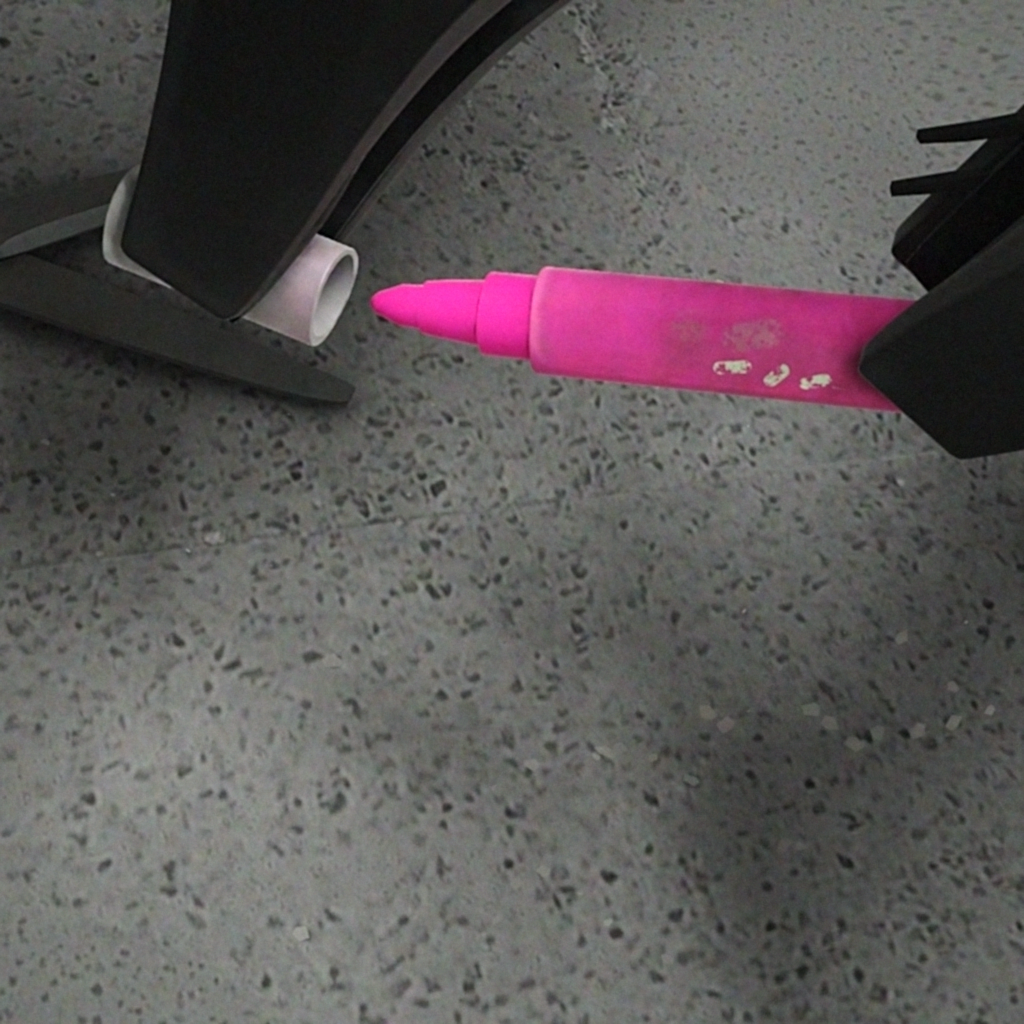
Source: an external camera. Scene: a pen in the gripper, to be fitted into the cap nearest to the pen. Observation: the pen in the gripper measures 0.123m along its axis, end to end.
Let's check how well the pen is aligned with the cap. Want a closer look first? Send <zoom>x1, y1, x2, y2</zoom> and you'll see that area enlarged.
<zoom>240, 150, 590, 500</zoom>
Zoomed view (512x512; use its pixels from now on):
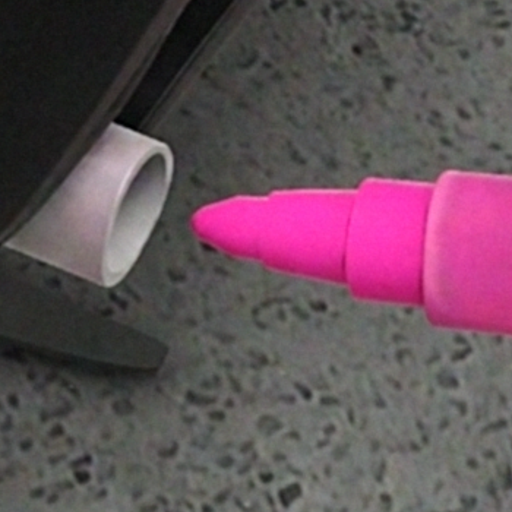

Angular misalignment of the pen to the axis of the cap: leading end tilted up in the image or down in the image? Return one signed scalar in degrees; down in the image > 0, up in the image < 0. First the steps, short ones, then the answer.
Leading end at (192, 222)
30 mm back along its center line: (493, 252)
If it were straight, that would be at (473, 338)
The difference has a component of 86.8 px up in the image
At about 10.55 px/mm, that's 86.8 / 10.55 = 8.2 mm
Its back end leans asin(8.2 / 30) = 16° that way, so its leading end points down in the image
So: 16

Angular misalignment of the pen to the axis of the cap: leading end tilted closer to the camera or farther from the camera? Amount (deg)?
farther, 2°

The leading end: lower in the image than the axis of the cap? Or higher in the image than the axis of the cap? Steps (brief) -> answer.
Leading end at (192, 222), cap at (137, 212)
Gap along the axis ≈ 6.1 mm
Pushed straight in, it lands at (135, 199)
Its miss has a component of 11.6 px up in the image
Scale that way ≈ 10.33 px/mm
Offset = 11.6 / 10.33 = 1.1 mm
So: higher

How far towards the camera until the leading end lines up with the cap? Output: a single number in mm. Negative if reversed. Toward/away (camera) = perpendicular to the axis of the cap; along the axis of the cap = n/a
-2.1

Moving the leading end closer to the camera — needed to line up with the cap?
no
